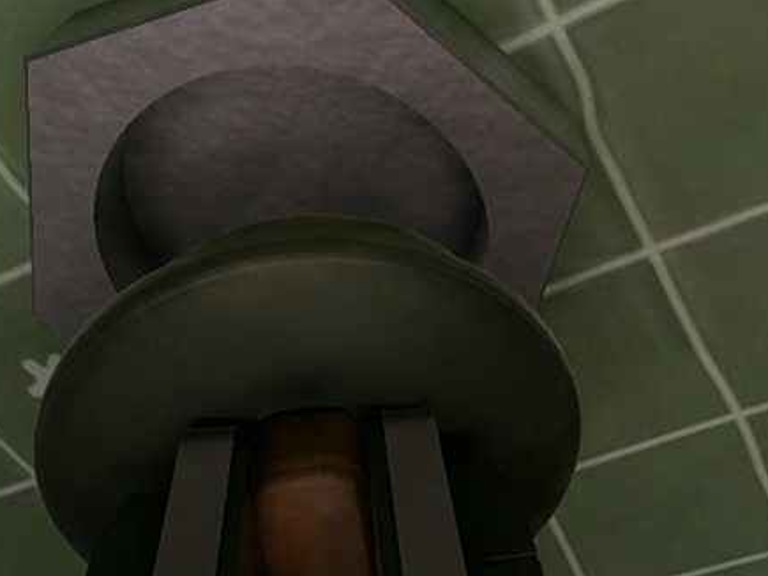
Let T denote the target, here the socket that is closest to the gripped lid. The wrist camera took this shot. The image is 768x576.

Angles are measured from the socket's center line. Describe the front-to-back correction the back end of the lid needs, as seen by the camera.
Leaning away from the camera
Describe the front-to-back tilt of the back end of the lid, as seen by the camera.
Leaning toward the camera
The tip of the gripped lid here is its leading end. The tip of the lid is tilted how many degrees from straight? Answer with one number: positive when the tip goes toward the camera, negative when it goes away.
-2°
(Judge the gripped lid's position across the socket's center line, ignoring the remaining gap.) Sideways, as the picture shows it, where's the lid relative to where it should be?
Too far right
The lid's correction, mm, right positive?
-6.9 mm
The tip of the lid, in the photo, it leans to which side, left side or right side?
left
